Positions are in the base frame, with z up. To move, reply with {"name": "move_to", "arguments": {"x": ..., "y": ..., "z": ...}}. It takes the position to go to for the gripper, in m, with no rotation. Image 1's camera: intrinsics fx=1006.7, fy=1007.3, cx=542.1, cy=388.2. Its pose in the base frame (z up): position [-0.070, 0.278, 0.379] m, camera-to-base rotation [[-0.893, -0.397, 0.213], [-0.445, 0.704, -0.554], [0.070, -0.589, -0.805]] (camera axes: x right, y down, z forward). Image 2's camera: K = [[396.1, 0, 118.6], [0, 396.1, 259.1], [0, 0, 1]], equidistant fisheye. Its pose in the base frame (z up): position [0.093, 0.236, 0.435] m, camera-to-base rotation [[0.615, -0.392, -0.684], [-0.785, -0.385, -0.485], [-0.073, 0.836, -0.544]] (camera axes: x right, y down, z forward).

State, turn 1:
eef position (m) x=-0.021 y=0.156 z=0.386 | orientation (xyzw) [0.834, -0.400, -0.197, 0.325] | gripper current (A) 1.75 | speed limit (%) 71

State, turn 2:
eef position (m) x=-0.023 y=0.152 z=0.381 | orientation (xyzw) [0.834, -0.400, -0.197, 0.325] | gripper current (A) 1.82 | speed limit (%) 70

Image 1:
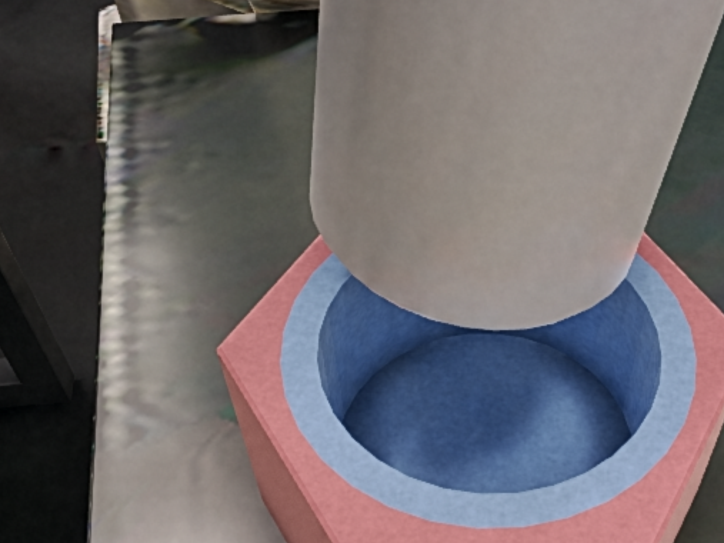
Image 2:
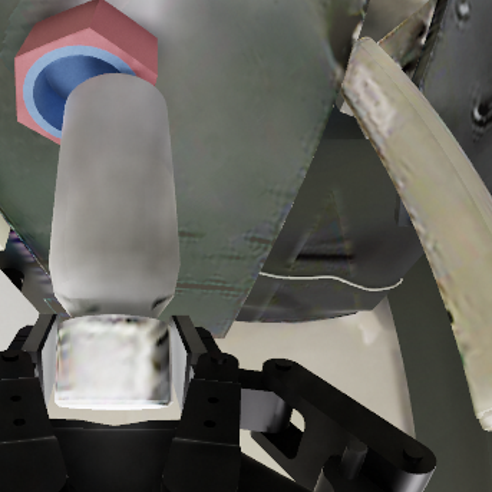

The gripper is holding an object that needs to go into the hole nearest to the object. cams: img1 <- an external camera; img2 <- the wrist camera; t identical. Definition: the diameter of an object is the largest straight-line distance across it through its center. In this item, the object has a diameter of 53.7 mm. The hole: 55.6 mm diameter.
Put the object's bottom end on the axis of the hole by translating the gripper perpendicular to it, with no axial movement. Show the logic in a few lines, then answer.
Now at x=-0.023 y=0.152 z=0.381
Move by x=-0.012 y=0.015 z=0.000
x: -0.023 - 0.012 = -0.035
y: 0.152 + 0.015 = 0.167
z: 0.381 + 0.000 = 0.381
Final answer: {"name": "move_to", "arguments": {"x": -0.035, "y": 0.167, "z": 0.381}}
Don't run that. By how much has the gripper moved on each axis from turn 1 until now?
x=-0.002 y=-0.004 z=-0.005
